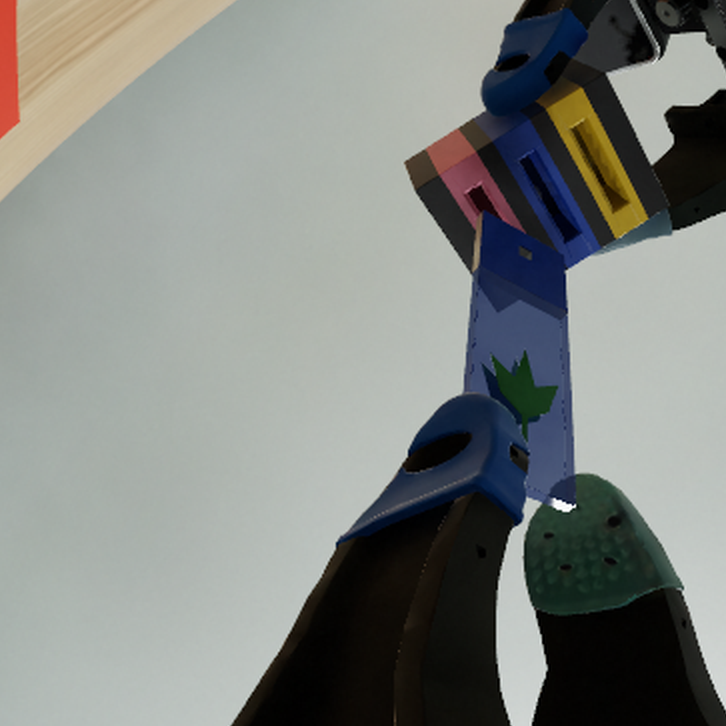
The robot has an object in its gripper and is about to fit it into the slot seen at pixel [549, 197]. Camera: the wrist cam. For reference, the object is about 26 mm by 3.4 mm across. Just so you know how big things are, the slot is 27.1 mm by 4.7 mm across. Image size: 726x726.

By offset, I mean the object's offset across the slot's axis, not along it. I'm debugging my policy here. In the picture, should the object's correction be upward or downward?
Upward
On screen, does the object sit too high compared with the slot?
No
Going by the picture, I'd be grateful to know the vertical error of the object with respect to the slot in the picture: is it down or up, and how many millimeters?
Down, 8.5 mm
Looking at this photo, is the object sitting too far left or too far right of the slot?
It's sitting too far left.
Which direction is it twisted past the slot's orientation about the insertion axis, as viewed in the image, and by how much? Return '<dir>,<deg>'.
counterclockwise,28
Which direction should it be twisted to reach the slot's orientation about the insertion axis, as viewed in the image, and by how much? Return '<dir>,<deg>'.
clockwise,28
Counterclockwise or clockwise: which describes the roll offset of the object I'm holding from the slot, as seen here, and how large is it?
Counterclockwise, 28°.
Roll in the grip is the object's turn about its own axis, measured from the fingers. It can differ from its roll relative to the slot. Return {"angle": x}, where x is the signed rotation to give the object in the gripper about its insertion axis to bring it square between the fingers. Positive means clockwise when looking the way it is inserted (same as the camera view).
{"angle": 14}
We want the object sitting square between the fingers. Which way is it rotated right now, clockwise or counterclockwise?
Right now it's rotated counterclockwise, by 14°.
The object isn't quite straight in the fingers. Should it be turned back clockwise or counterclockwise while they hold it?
It should be turned back clockwise, 14 degrees.
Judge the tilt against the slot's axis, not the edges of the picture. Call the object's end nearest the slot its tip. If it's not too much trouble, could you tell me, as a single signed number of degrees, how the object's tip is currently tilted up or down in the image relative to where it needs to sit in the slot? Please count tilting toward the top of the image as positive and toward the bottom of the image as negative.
+16°
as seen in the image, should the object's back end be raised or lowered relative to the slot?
it should be raised.
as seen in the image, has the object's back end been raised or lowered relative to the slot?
it's been lowered.
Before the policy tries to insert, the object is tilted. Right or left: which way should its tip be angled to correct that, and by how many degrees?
Left, 14 degrees
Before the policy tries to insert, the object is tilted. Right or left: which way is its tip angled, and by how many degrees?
Right, 14 degrees
